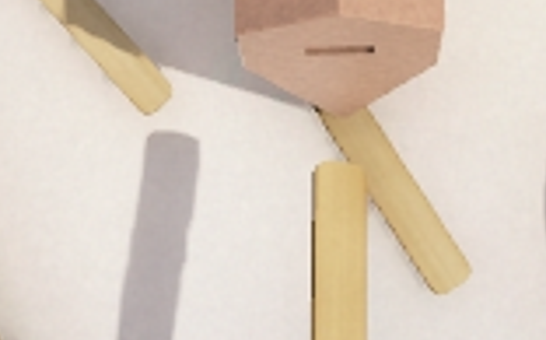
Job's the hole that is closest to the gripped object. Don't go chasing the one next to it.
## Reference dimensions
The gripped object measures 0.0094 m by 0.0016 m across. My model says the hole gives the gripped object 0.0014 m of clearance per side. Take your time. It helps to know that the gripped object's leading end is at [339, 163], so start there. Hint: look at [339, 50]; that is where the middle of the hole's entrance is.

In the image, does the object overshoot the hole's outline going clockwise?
Yes.

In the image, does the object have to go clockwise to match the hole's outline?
No.
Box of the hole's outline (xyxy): [304, 46, 374, 55]
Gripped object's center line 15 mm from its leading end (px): [339, 245]
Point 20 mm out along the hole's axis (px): [340, 163]
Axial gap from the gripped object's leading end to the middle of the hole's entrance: 20 mm
